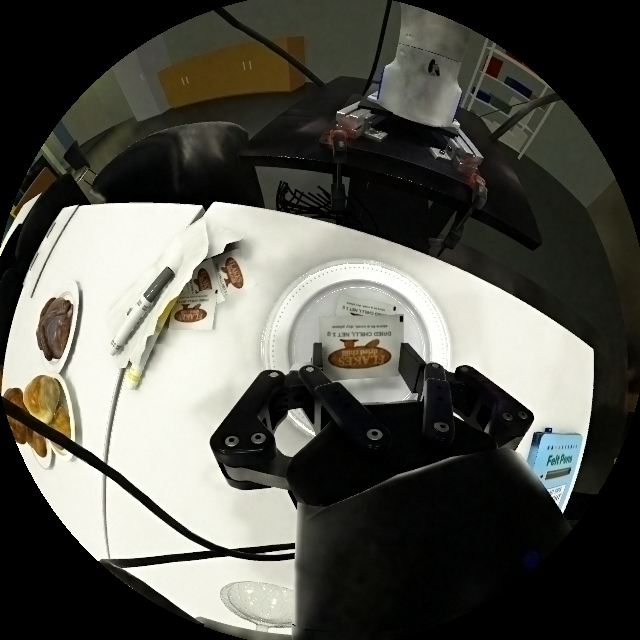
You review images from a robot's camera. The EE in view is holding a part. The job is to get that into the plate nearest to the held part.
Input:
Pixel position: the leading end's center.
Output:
(362, 347)
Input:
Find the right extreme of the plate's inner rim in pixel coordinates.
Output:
(447, 344)
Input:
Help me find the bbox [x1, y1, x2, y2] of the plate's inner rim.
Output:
[268, 263, 447, 442]
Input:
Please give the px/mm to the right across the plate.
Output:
1.1
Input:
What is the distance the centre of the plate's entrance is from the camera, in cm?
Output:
20.9 cm
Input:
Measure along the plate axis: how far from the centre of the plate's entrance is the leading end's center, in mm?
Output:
Can't tell exactly at this size: roughly 23 to 45 mm. A closer look would settle it.
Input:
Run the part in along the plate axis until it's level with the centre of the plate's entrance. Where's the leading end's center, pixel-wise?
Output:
(353, 355)
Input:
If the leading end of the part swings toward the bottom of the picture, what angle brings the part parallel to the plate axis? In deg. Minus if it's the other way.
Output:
20
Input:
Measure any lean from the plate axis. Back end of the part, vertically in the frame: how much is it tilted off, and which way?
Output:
20°, down
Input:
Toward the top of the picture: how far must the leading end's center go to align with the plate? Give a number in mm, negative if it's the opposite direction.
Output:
8
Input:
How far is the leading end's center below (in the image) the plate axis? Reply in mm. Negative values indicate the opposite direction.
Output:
8
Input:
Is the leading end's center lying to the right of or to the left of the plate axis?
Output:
left
